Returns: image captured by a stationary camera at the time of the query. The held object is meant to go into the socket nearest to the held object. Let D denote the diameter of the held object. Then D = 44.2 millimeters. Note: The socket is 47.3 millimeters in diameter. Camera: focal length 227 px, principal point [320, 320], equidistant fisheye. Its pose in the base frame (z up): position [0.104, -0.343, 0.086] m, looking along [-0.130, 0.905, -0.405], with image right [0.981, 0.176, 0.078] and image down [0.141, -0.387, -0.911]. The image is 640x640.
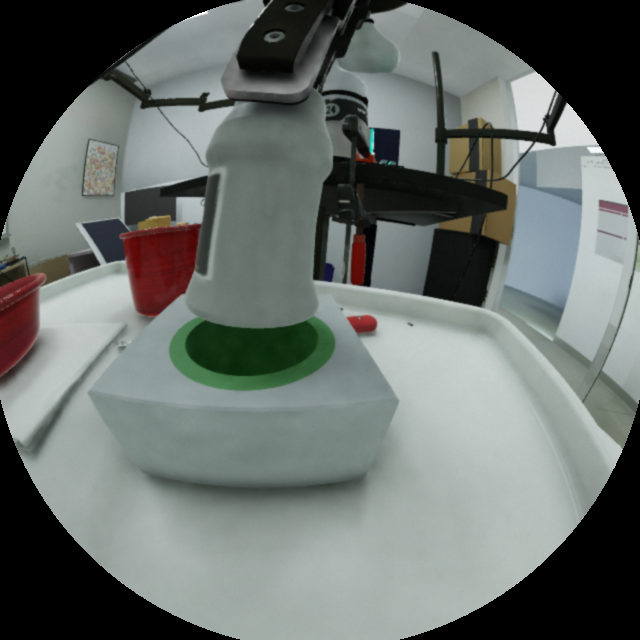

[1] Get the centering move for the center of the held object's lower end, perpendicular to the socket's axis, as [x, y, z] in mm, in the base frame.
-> [-0.5, -0.5, 0.0]
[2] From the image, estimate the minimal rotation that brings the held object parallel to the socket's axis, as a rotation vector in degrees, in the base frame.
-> [3, -4, 0]
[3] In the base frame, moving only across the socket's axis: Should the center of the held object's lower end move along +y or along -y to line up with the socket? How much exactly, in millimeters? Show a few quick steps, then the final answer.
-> Move right ≈ -0.7 mm, along [0.89, 0.46, 0.00]
Move to the far side ≈ -0.2 mm, along [-0.46, 0.89, 0.00]
y: -0.7 × 0.46 + -0.2 × 0.89 = -0.5 mm
Answer: -y, 0.5 mm
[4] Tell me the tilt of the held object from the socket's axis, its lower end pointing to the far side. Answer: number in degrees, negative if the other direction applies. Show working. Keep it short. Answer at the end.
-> If it were straight, the held object would be seen about 71° from end-on
It's seen about 72° from end-on
Its top leans 72 - 71 = 1° to the far side, so its lower end points to the near side
Answer: -1
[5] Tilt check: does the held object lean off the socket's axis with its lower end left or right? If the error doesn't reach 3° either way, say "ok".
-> left
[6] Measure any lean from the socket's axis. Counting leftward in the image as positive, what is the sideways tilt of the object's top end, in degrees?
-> -5°
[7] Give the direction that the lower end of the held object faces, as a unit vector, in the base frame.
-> [-0.07, -0.05, -1.00]
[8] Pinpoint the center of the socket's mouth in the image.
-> [251, 334]
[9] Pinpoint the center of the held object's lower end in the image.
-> [251, 300]
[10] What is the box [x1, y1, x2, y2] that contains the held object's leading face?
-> [185, 284, 317, 329]
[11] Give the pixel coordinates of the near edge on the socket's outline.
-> [254, 375]
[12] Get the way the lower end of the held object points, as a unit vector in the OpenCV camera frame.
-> [-0.15, 0.92, 0.36]
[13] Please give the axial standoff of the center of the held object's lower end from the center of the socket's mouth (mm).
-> 12.2 mm
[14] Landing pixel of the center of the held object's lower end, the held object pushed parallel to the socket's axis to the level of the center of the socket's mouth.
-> [253, 333]
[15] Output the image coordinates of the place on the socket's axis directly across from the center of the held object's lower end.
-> [249, 301]
